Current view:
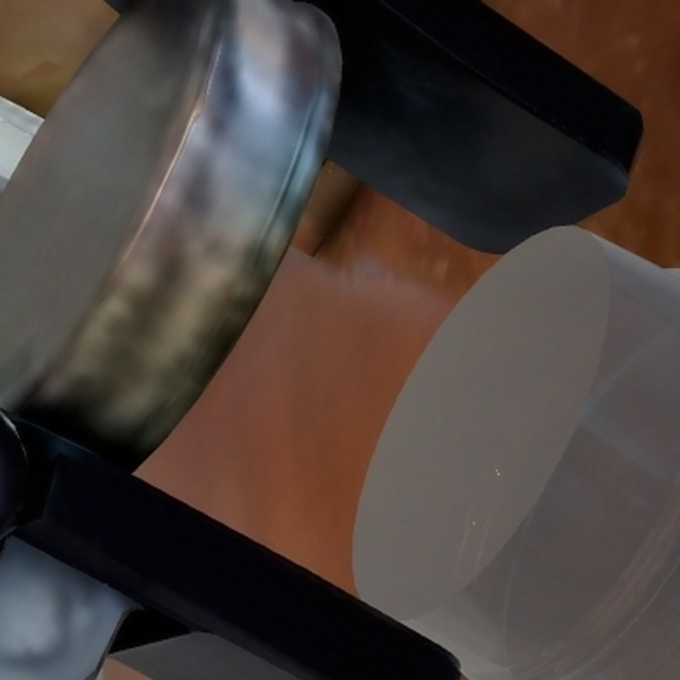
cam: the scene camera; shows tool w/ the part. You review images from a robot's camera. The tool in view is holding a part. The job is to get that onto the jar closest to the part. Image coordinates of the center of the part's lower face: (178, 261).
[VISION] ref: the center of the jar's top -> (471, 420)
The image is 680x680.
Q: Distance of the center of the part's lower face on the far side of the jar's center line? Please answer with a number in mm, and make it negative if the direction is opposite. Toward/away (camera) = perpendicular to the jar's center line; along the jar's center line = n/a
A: 0.6
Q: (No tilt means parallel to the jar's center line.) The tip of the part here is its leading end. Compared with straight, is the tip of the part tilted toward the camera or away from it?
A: The tip is tilted 3° away from the camera.
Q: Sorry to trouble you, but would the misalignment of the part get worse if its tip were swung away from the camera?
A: Yes
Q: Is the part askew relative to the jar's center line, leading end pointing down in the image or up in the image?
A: down
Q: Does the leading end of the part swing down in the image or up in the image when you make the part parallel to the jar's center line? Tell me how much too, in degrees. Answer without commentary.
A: up, 2°
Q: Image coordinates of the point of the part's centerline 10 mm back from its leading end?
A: (73, 201)
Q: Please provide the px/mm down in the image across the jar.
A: 12.1
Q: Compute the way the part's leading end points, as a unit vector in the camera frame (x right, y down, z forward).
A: [0.84, 0.44, 0.31]
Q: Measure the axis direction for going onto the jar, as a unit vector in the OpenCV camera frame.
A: [0.87, 0.43, 0.25]
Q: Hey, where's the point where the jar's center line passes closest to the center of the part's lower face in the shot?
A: (178, 265)
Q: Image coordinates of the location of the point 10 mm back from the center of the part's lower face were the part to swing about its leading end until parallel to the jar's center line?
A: (70, 204)
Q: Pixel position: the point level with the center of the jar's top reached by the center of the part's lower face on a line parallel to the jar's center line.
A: (471, 416)
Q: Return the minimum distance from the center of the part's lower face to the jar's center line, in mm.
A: 0.6 mm
